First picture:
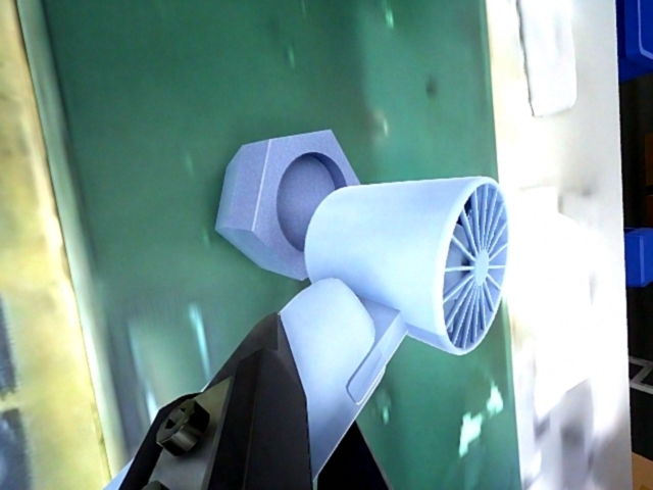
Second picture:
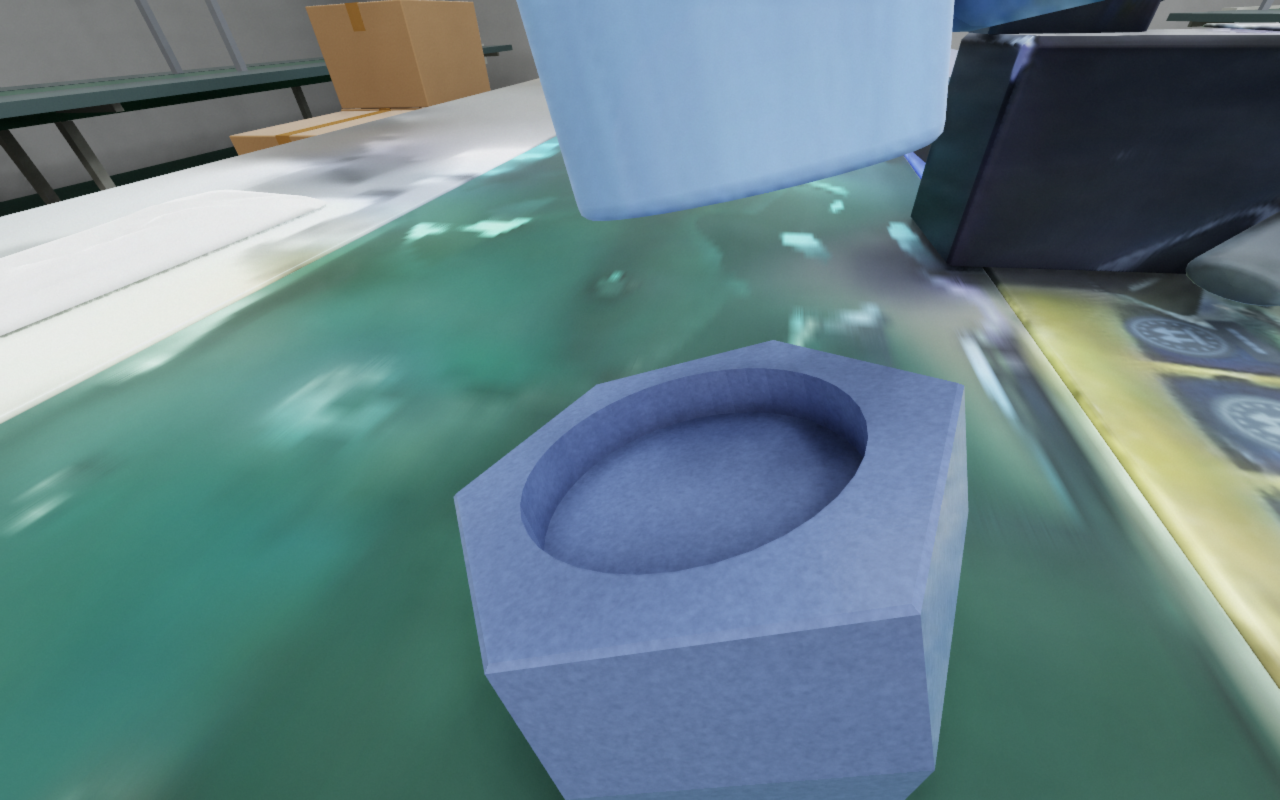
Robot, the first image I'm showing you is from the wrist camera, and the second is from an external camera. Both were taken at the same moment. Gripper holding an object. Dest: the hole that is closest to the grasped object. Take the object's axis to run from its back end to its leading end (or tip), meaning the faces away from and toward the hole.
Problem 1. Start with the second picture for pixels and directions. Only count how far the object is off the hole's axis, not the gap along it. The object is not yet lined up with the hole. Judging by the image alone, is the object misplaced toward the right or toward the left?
Toward the right
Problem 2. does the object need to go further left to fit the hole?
yes
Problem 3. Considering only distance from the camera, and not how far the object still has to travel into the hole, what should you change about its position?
Move it closer to the camera
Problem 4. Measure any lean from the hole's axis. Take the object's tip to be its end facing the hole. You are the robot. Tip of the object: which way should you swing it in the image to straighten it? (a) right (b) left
a
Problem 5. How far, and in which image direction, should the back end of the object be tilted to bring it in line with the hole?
4.1° to the left
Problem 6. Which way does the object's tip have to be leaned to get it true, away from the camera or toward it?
Toward
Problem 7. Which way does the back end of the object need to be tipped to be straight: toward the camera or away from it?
The back end needs to be tipped away from the camera.
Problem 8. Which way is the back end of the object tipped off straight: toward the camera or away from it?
The back end is tipped toward the camera.
